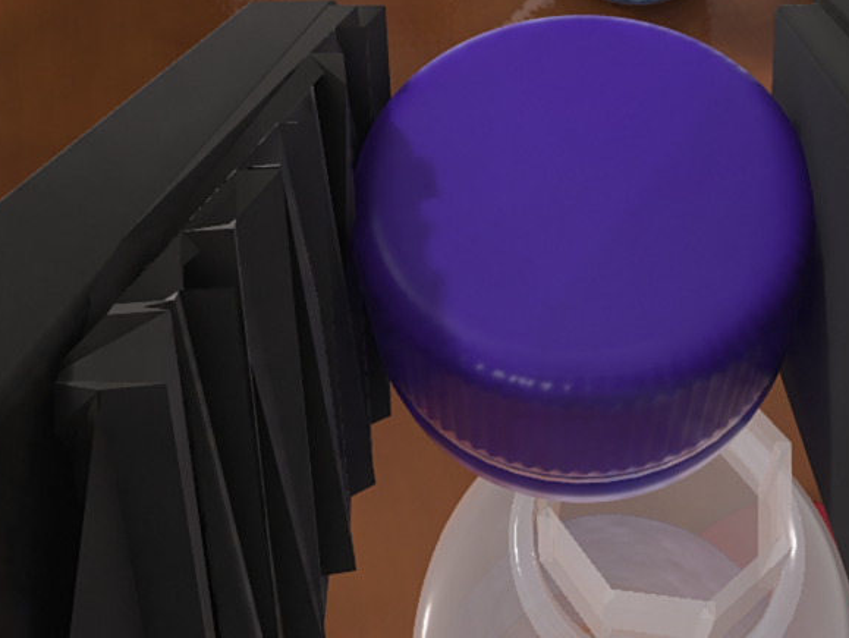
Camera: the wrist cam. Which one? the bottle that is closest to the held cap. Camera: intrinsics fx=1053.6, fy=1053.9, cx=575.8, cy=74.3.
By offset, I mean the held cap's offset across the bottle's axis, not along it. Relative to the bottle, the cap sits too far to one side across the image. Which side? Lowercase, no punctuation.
left
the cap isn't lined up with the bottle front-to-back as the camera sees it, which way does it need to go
forward, toward the camera
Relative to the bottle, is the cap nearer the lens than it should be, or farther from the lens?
Farther
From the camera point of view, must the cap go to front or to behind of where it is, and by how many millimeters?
To front, 1 mm
